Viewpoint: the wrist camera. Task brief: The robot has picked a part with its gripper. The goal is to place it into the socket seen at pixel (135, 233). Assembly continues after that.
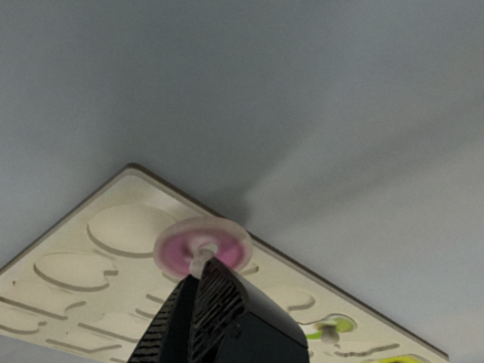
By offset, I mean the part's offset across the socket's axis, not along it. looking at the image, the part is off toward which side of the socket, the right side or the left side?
the right side

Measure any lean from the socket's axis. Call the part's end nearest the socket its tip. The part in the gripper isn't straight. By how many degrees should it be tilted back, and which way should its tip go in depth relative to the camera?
7°, tip toward the camera

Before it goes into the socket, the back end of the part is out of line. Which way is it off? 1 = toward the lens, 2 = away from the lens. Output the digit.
1

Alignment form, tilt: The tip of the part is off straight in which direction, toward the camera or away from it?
The tip is off straight by 7° away from the camera.

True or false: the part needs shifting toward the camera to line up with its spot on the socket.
False

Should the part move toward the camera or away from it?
away
